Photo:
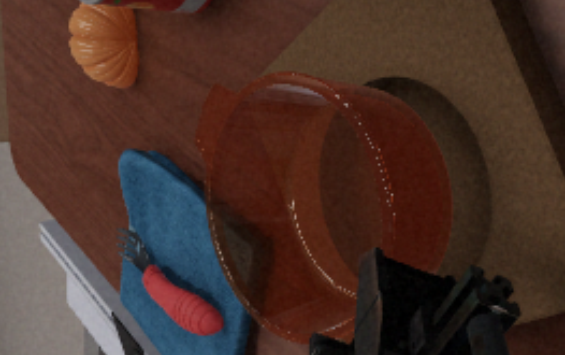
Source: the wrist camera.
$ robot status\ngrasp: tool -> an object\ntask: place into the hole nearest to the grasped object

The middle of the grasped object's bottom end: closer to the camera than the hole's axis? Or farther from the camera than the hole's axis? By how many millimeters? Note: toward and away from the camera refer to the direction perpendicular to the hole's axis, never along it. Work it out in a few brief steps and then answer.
Leading end at (363, 200), hole at (394, 195)
Gap along the axis ≈ 11.5 mm
Pushed straight in, it lands at (384, 196)
Its miss has a component of 9.8 px farther from the camera
Scale that way ≈ 1.88 px/mm
Offset = 9.8 / 1.88 = 5.2 mm
=> 5.2 mm farther
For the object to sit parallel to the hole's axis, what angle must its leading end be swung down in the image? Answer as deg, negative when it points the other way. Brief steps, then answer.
Leading end at (363, 200)
30 mm back along its center line: (302, 209)
If it were straight, that would be at (299, 213)
The difference has a component of 2.9 px up in the image
At about 3.02 px/mm, that's 2.9 / 3.02 = 1.0 mm
Its back end leans asin(1.0 / 30) = 2° that way, so its leading end points down in the image
=> -2
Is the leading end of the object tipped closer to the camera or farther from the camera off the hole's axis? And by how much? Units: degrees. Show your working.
If it were straight, the object would be seen about 47° from end-on
It's seen about 42° from end-on
Its back end leans 47 - 42 = 5° closer to the camera, so its leading end points farther from the camera
=> 5° farther
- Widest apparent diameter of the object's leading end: 219 px
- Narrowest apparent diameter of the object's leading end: 163 px
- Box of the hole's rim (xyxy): [318, 76, 491, 306]
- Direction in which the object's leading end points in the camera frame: [0.60, -0.14, 0.78]
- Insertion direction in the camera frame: [0.66, -0.18, 0.73]
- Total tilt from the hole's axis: 5°
